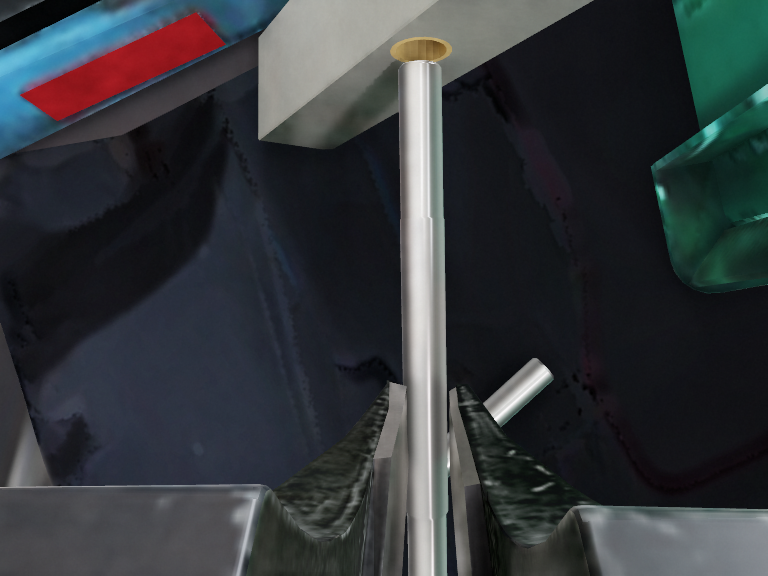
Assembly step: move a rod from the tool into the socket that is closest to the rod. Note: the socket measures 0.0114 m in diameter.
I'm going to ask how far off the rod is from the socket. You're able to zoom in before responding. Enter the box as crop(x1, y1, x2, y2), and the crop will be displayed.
crop(270, 0, 530, 260)
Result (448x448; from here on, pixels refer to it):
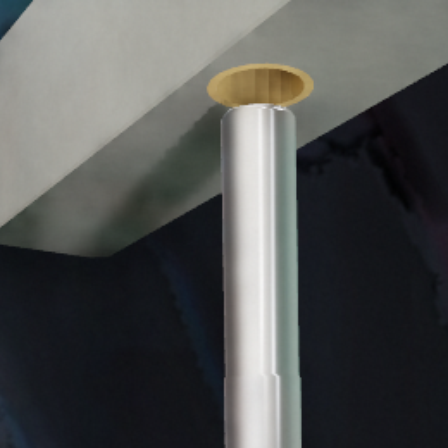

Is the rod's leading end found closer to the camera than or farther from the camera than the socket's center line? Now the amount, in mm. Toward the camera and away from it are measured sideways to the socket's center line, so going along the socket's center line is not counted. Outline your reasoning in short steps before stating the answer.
Leading end at (258, 112), socket at (260, 88)
Gap along the axis ≈ 1.8 mm
Pushed straight in, it lands at (257, 99)
Its miss has a component of 11.2 px farther from the camera
Scale that way ≈ 3.27 px/mm
Offset = 11.2 / 3.27 = 3.4 mm
So: farther, 3.4 mm

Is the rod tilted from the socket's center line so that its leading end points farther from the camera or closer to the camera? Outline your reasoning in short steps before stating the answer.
If it were straight, the rod would be seen about 67° from end-on
It's seen about 74° from end-on
Its tail end leans 74 - 67 = 7° farther from the camera, so its leading end points closer to the camera
So: closer
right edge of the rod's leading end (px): (295, 111)
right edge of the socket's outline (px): (304, 86)
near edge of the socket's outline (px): (260, 67)
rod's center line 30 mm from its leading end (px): (261, 340)
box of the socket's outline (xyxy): [216, 68, 304, 106]
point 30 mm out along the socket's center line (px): (263, 316)
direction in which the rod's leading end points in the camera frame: [-0.02, -1.00, -0.06]
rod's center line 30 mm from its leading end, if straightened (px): (260, 336)
